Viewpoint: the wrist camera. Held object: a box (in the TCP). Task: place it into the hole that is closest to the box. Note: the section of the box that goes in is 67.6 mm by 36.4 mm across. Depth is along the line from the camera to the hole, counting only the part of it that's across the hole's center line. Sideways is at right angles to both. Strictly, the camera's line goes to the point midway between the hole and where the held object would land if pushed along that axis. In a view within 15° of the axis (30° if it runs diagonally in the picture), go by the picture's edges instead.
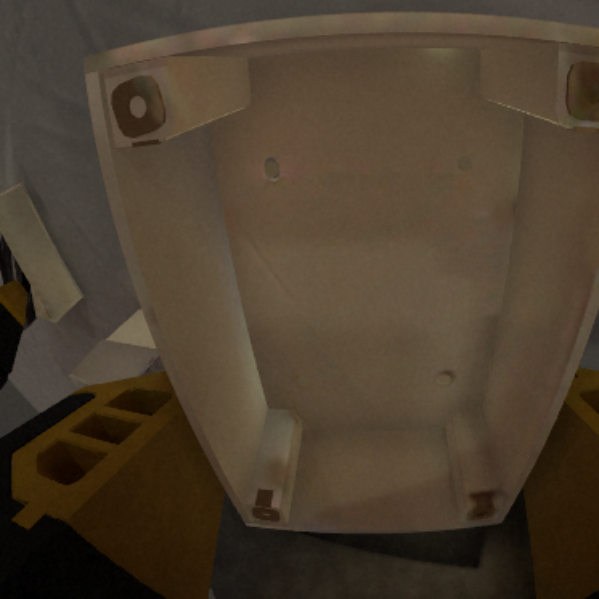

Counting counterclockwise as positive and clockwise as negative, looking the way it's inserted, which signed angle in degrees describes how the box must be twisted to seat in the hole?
-18°

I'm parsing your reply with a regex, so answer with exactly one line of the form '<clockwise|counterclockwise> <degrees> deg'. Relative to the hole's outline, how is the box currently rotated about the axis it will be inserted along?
counterclockwise 18 deg

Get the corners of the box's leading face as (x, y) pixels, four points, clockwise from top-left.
(268, 426), (479, 423), (500, 523), (246, 525)

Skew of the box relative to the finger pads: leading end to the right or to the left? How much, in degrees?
1 degree right

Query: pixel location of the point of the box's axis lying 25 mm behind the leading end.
(373, 430)

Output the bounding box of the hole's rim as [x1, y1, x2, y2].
[265, 437, 499, 568]

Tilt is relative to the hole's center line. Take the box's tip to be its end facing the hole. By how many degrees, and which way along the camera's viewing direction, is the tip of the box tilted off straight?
7° away from the camera

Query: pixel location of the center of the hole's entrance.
(380, 497)

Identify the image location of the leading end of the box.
(374, 477)

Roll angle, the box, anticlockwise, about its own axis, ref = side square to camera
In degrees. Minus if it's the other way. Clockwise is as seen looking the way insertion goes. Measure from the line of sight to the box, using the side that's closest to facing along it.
0

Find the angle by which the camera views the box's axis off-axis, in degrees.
28

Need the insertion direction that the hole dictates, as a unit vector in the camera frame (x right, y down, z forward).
[0.30, 0.86, 0.41]

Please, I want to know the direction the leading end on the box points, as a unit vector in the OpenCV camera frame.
[0.05, 0.89, 0.45]

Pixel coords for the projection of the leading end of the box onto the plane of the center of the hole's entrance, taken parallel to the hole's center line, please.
(385, 497)

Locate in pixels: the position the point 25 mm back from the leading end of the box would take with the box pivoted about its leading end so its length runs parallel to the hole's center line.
(347, 431)

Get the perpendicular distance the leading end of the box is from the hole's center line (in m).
0.0018

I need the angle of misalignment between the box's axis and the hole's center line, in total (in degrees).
15
